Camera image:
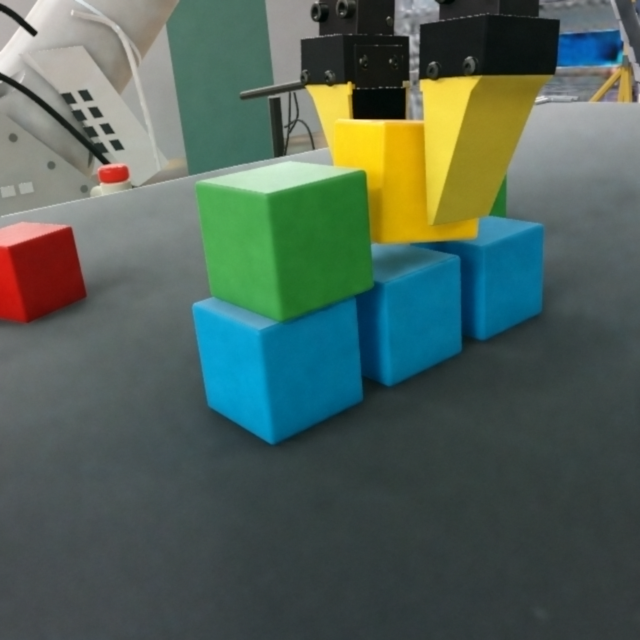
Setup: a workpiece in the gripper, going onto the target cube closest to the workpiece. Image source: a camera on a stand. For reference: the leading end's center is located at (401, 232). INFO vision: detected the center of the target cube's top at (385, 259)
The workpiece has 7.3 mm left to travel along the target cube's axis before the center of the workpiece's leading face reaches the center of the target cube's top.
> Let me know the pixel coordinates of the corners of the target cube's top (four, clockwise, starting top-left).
(309, 263), (386, 238), (462, 255), (384, 284)
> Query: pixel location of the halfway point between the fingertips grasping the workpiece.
(412, 211)
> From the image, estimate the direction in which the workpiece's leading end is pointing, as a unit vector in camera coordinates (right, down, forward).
[-0.02, 0.96, 0.29]
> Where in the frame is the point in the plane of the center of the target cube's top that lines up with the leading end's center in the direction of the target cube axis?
(403, 257)
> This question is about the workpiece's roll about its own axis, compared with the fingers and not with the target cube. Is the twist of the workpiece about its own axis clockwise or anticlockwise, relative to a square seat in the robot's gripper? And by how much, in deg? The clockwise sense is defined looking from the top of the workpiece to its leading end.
Clockwise, 16°
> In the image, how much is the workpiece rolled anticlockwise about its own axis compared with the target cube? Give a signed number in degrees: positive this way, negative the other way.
-17
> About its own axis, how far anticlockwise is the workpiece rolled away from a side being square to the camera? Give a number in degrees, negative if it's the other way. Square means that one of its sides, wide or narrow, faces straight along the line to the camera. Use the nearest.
29
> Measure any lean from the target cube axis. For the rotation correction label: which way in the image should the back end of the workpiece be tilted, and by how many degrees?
Left, 6°
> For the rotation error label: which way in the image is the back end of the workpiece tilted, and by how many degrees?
Right, 6°
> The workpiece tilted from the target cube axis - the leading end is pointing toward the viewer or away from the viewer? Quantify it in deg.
Toward, 6°
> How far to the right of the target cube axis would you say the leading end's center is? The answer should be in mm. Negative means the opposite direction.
5
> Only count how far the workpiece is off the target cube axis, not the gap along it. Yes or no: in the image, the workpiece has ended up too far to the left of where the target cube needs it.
No
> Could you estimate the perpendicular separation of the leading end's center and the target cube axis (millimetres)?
5 mm
